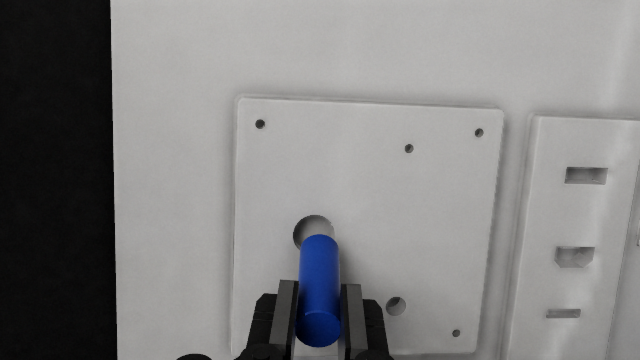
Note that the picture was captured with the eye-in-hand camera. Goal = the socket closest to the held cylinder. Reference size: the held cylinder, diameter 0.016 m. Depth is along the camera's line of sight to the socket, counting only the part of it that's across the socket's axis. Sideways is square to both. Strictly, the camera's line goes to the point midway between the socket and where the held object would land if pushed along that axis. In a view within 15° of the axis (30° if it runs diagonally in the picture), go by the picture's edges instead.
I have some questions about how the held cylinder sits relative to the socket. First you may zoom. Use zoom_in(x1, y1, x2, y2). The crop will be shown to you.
zoom_in(220, 180, 400, 360)
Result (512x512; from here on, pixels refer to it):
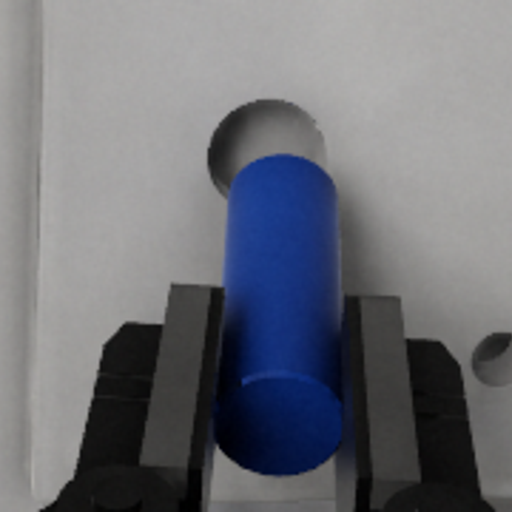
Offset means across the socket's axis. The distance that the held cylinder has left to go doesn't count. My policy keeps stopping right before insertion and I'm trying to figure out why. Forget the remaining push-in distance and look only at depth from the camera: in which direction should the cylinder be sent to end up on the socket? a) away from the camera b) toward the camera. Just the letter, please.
b
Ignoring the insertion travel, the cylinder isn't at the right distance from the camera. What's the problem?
It's too far from the camera.
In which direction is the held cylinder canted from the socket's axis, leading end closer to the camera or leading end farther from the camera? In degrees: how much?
Closer, 10 degrees
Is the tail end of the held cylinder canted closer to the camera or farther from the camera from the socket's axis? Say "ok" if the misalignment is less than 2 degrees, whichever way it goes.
Farther
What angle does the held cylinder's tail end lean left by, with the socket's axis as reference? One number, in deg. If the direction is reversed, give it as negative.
13
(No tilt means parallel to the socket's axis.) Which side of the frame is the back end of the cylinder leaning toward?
Left
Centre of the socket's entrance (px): (267, 157)
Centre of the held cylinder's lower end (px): (283, 199)
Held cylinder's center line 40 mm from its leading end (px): (279, 378)
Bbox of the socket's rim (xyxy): [208, 100, 326, 213]
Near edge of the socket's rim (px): (245, 104)
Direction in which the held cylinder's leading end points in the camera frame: [0.01, -0.44, 0.90]
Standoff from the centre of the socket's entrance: 2.5 mm
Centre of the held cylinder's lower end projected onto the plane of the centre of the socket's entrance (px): (280, 194)
